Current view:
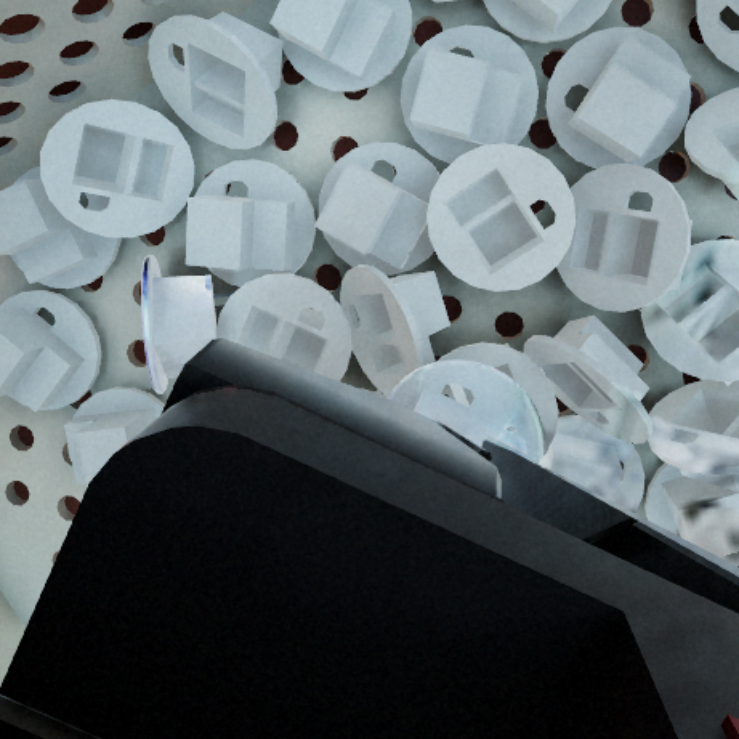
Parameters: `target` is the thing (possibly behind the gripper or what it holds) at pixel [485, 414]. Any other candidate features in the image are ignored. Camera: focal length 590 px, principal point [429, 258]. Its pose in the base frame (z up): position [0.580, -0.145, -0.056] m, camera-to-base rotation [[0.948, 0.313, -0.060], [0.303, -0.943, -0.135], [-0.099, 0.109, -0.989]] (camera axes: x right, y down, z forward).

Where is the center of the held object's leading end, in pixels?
[459, 435]
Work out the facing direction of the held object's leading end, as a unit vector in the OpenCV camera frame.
[0.12, -0.18, 0.98]
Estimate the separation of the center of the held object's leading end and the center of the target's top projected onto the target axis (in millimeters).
18
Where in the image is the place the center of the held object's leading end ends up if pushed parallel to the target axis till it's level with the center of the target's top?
[463, 403]
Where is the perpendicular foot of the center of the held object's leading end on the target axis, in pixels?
[485, 447]
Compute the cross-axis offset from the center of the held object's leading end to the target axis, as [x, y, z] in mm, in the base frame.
[5.7, -0.7, 0.0]
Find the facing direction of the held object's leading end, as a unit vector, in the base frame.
[0.00, 0.07, -1.00]
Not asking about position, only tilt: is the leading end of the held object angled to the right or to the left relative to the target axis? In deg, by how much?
1 degree right
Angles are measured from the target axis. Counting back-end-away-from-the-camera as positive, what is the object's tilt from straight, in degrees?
4 degrees
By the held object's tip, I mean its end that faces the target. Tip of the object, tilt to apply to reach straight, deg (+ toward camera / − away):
-4°
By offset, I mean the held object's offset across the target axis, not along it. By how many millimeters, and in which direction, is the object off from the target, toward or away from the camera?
2 mm toward the camera
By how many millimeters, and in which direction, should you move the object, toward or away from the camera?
2 mm away from the camera
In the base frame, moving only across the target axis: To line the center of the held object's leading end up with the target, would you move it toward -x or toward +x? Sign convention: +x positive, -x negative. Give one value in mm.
6
